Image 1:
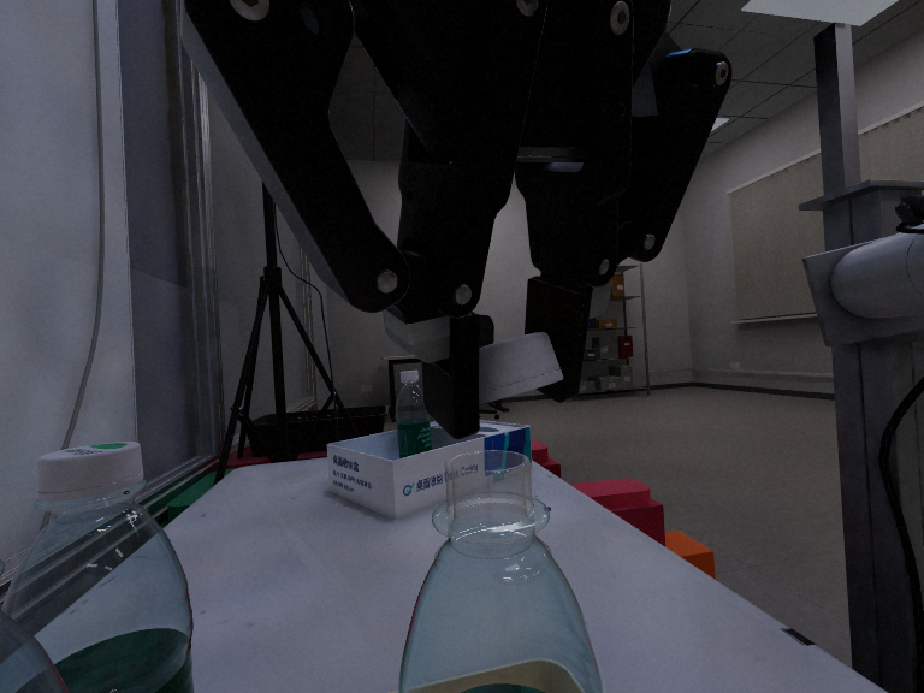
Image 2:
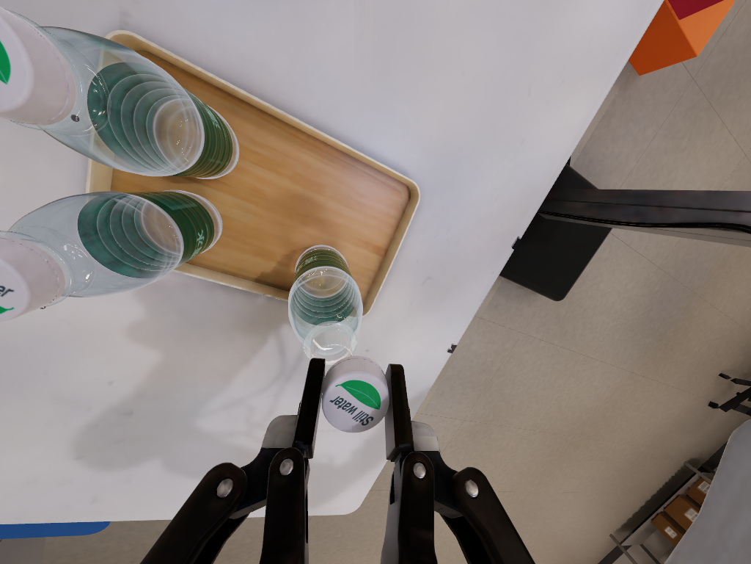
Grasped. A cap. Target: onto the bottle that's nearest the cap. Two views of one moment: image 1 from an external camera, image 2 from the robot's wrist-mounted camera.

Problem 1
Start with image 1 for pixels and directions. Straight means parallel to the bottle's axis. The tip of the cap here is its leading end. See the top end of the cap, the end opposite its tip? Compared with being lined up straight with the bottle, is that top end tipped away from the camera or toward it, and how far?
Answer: Away from the camera, 5 degrees.
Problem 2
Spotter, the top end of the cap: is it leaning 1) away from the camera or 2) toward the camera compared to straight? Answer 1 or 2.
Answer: 1
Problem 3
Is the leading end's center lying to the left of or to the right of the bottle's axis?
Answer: right
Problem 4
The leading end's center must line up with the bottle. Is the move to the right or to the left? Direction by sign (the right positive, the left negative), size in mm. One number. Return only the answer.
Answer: -8.8
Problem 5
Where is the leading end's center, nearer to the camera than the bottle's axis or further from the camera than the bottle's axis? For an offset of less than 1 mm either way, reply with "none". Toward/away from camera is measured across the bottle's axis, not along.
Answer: further
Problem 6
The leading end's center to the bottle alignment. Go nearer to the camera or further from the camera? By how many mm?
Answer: nearer, 5.6 mm
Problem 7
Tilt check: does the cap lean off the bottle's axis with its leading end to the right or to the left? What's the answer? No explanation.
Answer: right
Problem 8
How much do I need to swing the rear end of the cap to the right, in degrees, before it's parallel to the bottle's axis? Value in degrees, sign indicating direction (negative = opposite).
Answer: 13
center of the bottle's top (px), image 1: (487, 460)
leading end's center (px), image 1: (512, 393)
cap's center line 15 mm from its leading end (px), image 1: (498, 347)
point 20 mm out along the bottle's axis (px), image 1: (483, 393)
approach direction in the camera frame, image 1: [0.06, 1.00, -0.01]
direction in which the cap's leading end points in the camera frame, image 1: [0.28, 0.95, -0.10]
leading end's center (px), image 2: (355, 384)
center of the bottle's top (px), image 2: (332, 361)
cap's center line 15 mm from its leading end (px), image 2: (356, 403)
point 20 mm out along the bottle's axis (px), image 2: (335, 387)
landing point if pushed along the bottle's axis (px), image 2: (350, 361)
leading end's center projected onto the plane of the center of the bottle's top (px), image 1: (515, 454)
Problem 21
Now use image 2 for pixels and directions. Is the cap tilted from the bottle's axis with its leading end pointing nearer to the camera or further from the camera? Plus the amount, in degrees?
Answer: further, 13 deg
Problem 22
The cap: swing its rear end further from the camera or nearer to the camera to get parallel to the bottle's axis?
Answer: further
